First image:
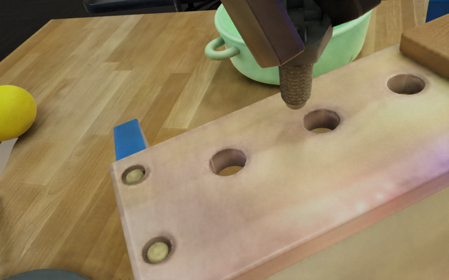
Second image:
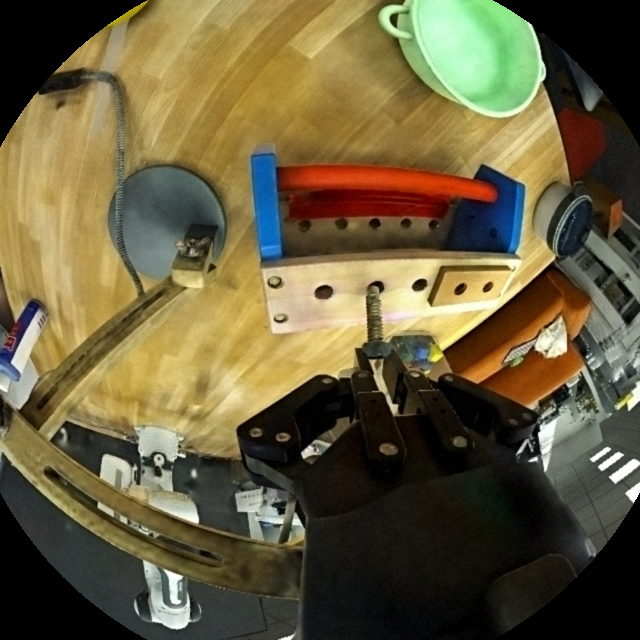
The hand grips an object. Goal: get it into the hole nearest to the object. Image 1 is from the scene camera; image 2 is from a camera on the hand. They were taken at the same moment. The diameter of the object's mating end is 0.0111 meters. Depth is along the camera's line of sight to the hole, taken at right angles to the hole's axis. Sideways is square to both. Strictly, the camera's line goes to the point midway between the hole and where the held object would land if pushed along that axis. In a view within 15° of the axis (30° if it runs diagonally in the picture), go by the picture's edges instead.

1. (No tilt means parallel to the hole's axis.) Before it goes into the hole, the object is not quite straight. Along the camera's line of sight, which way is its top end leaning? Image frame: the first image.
Toward the camera
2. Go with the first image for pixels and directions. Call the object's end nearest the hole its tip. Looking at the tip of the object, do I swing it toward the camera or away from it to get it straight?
Toward
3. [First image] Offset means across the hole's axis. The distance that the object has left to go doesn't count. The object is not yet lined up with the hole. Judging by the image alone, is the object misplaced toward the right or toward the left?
Toward the left
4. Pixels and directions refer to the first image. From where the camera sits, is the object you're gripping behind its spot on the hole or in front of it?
Behind
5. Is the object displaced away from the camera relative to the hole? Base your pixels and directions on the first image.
Yes
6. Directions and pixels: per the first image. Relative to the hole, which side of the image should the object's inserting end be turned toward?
Right
